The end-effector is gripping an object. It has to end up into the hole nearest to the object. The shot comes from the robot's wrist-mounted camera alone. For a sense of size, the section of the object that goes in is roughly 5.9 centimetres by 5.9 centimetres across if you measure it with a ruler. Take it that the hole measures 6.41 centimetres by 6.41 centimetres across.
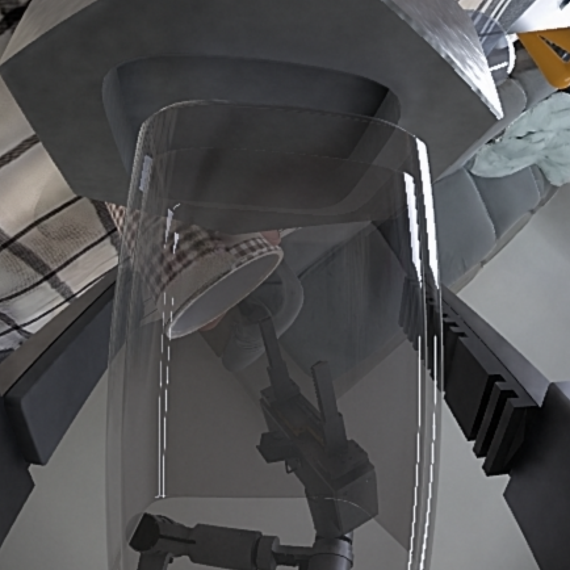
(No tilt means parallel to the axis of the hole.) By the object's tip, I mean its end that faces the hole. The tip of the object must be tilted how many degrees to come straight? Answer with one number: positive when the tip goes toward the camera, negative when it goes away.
-4°
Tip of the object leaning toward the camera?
Yes
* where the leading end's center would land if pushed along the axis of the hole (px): (276, 148)
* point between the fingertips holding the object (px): (272, 294)
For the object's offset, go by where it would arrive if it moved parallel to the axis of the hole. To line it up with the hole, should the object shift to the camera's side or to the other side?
the other side
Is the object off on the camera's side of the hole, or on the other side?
the camera's side
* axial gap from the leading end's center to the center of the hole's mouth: 6 mm
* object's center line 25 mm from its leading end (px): (272, 272)
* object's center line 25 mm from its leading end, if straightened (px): (271, 271)
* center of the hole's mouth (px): (245, 149)
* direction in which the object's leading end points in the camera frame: [0.03, -1.00, 0.09]
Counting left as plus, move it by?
8 mm
